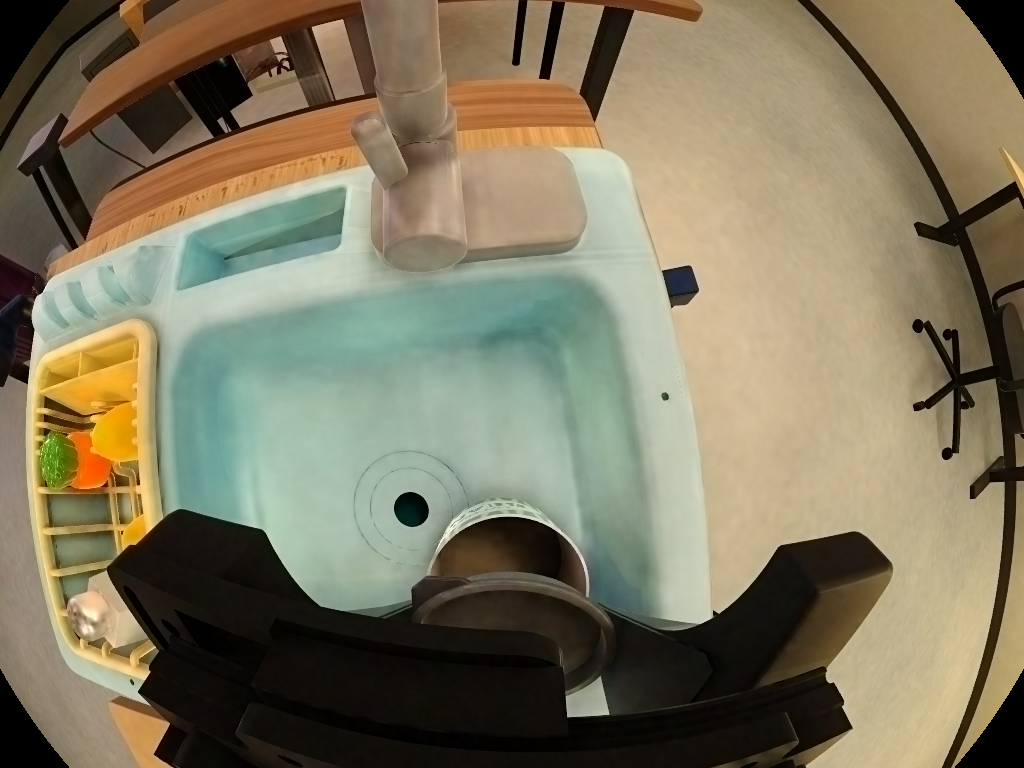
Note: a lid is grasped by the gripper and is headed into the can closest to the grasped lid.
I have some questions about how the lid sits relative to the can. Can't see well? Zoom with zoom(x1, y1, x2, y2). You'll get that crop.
zoom(340, 398, 710, 768)
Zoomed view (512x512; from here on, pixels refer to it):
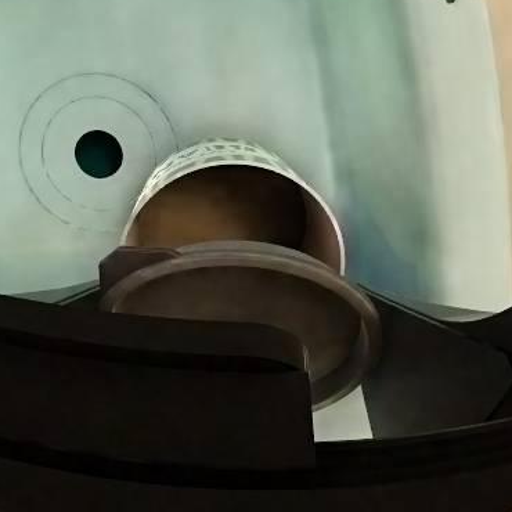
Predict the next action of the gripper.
Tilt the lid's tail end 9.9 degrees right and 23.1 degrees toward the camera, pivoting on its leading end. Move the lid 1 mm right and 7 mm toward the camera. Then slide it straight in.
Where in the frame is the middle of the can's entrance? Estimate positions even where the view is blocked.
(232, 269)
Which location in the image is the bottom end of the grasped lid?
(237, 326)
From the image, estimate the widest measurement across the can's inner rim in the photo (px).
220
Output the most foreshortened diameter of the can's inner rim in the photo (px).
197
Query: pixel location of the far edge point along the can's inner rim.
(250, 361)
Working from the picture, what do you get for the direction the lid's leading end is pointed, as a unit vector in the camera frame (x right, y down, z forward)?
[0.04, -0.25, 0.97]
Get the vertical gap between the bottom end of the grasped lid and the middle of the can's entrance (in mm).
21
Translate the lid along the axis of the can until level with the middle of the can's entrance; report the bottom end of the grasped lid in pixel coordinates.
(231, 294)
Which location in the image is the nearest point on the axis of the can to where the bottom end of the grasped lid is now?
(238, 298)
